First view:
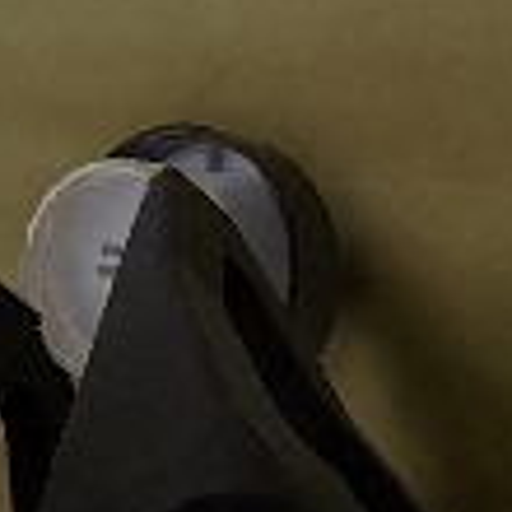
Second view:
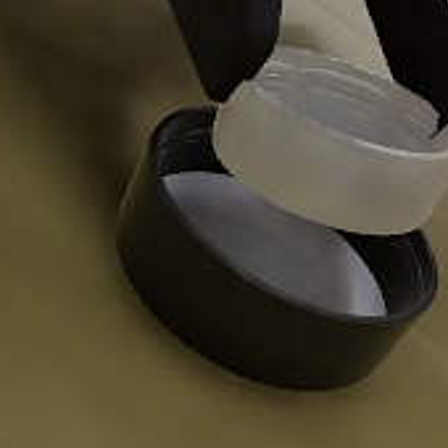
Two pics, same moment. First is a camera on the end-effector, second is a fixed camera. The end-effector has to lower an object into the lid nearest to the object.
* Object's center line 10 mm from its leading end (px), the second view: (349, 103)
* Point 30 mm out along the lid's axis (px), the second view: (427, 1)
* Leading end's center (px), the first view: (149, 270)
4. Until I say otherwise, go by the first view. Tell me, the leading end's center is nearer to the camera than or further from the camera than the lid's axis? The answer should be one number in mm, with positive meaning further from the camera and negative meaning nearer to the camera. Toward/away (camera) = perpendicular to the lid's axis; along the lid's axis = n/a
0.0
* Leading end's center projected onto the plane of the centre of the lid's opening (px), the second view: (304, 200)
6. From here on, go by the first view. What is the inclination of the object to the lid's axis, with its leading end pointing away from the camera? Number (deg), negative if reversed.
9
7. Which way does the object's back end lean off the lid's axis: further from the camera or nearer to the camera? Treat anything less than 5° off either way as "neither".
Nearer
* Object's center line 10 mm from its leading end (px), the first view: (115, 270)
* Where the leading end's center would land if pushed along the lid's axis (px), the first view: (169, 271)
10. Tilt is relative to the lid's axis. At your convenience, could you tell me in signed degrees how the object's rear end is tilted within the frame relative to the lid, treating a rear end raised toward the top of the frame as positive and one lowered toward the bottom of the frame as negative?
-2°
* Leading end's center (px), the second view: (321, 172)
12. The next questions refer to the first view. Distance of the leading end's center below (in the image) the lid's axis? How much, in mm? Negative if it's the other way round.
0.3
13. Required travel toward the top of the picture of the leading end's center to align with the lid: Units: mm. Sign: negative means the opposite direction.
0.3
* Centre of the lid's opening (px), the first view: (169, 269)
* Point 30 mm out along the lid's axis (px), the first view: (33, 259)
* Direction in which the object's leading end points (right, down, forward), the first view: [0.45, 0.19, 0.87]
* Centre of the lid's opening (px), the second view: (303, 201)
